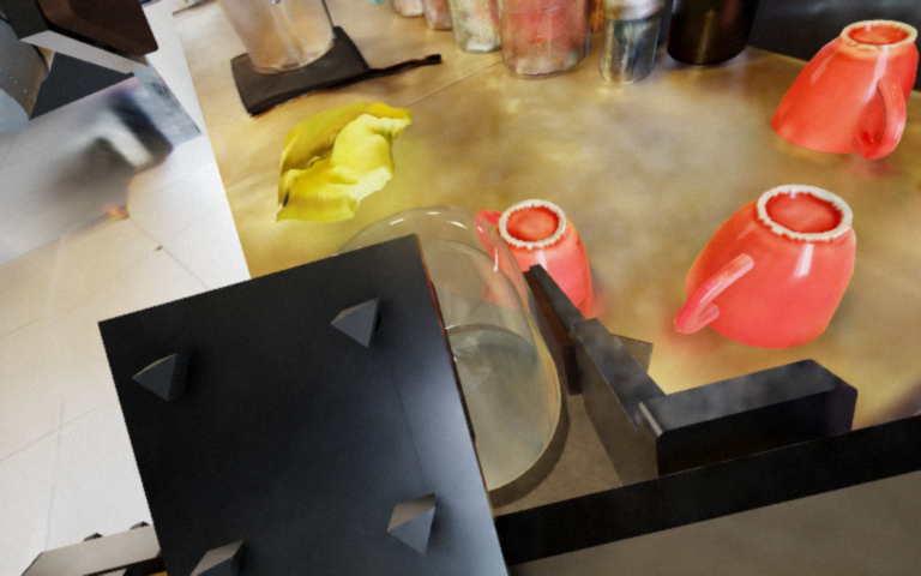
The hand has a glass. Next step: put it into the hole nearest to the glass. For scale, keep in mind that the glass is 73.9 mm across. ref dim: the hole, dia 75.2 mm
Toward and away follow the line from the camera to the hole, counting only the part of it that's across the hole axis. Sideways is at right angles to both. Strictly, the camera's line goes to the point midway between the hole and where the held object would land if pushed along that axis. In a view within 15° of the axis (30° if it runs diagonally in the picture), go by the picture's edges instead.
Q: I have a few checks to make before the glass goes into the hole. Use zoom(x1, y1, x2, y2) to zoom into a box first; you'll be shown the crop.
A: zoom(300, 230, 640, 570)
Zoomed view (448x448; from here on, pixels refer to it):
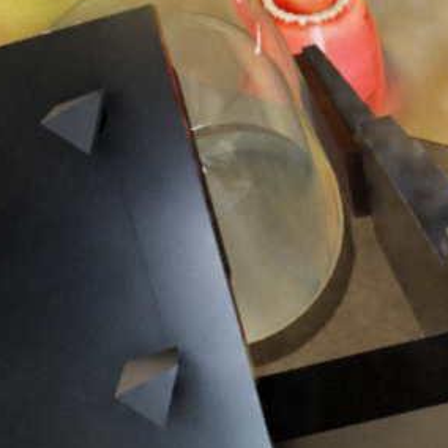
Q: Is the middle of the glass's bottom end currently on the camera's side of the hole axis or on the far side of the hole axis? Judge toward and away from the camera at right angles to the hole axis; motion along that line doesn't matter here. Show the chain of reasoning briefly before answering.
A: Lower end at (221, 218), hole at (230, 234)
Gap along the axis ≈ 3.0 mm
Pushed straight in, it lands at (223, 222)
Its miss has a component of 13.8 px away from the camera
Scale that way ≈ 3.0 px/mm
Offset = 13.8 / 3.0 = 4.6 mm
So: Far side
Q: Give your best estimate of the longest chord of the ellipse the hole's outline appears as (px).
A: 246 px
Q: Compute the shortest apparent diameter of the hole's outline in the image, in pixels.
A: 232 px
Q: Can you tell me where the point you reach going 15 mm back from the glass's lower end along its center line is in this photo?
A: (211, 197)
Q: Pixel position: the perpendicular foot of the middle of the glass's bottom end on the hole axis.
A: (228, 230)
